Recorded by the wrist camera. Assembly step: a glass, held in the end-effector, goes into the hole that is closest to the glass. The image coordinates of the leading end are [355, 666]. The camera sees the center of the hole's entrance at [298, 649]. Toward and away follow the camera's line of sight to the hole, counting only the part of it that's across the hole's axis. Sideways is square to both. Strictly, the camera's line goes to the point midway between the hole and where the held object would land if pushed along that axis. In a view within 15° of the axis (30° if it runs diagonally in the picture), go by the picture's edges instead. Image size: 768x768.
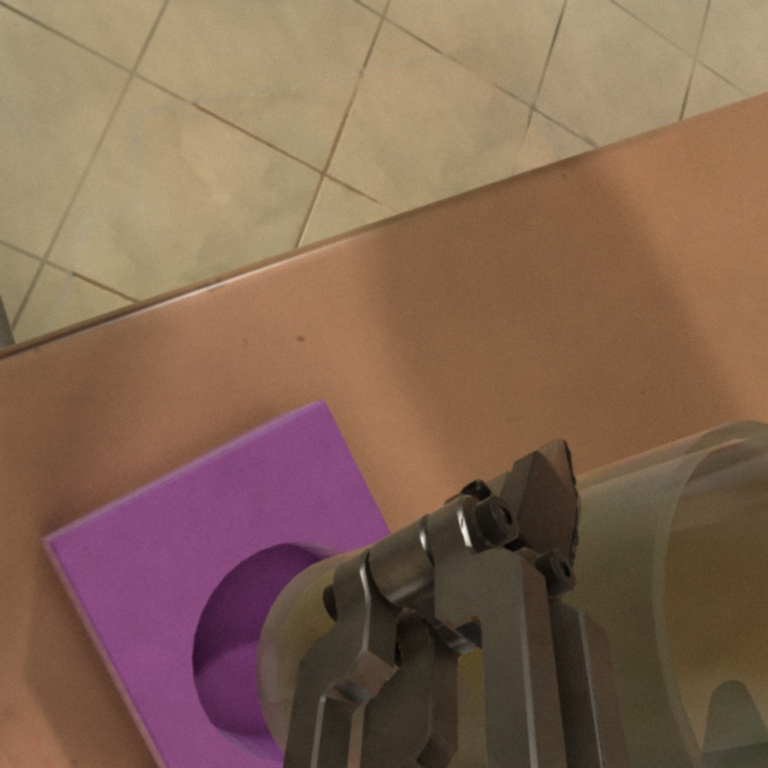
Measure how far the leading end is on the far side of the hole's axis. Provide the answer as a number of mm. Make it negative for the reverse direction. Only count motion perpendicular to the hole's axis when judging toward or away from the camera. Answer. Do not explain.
5.2

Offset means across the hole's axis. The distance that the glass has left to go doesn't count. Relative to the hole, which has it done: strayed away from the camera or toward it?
away

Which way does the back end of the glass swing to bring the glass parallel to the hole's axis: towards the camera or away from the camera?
towards

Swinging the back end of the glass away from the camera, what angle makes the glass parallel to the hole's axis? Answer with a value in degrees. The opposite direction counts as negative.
-5.7

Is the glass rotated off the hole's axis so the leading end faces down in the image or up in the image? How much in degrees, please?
down, 12.4°

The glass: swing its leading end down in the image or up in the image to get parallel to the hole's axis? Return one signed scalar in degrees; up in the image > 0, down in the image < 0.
12.4

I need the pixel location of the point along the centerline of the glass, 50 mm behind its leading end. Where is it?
[467, 658]

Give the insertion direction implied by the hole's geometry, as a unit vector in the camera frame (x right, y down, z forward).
[-0.42, 0.15, 0.90]

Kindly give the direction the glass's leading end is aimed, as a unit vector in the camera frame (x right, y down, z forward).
[-0.56, 0.29, 0.78]

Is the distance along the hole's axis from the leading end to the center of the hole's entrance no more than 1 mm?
no

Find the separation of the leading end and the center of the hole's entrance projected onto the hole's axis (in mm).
33.9 mm

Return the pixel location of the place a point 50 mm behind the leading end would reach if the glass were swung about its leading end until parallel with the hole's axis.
[438, 698]

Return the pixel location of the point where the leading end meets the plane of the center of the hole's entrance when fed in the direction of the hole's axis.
[314, 650]

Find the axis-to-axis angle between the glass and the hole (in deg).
13.7°
